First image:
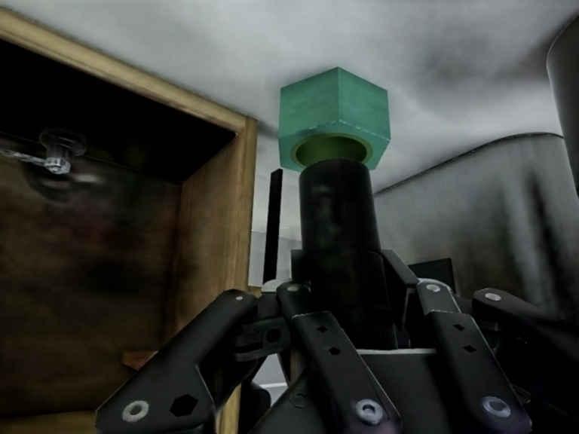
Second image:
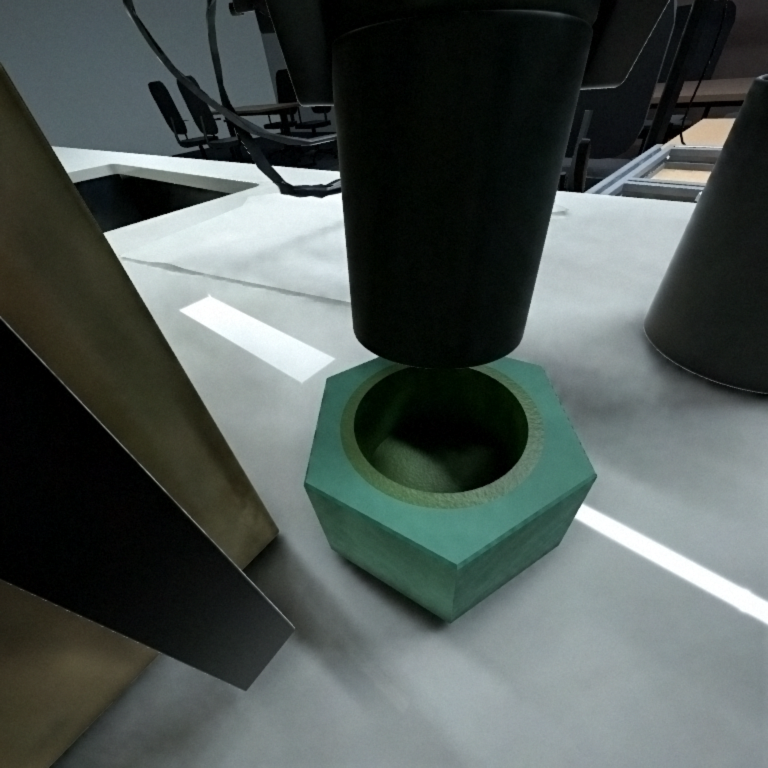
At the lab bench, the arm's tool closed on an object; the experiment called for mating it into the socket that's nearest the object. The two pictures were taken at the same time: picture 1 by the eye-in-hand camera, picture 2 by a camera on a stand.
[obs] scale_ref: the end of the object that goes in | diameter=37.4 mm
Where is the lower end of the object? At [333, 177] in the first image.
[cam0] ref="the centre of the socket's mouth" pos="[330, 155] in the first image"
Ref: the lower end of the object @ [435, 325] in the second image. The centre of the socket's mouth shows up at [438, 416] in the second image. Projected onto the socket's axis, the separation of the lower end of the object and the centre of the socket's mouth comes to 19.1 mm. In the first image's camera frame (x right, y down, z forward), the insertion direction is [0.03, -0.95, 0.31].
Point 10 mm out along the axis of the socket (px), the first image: [331, 170]
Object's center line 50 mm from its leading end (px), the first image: [342, 269]
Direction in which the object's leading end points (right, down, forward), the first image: [-0.03, -0.91, 0.41]
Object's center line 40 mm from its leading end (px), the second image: [450, 98]
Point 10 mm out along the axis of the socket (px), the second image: [438, 386]
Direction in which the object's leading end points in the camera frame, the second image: [0.03, 0.81, 0.58]
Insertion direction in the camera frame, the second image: [0.09, 0.74, 0.66]
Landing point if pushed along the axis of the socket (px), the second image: [435, 387]
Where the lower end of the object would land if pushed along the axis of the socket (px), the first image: [333, 145]
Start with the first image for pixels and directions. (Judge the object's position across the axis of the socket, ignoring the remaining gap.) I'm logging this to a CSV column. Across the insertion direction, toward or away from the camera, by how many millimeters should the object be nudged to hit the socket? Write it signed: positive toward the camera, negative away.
-10.5
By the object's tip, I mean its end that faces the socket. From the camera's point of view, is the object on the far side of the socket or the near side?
The near side
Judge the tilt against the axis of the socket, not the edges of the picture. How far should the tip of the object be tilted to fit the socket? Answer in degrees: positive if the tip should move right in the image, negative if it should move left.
+4°
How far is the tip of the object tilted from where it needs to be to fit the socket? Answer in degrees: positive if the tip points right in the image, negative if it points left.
-4°
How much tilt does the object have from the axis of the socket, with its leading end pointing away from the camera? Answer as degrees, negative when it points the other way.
6
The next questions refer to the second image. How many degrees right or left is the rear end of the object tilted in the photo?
3° right.
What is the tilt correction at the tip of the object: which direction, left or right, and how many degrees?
Right, 3°
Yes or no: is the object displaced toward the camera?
No
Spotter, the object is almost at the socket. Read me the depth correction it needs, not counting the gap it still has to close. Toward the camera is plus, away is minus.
+10.5 mm
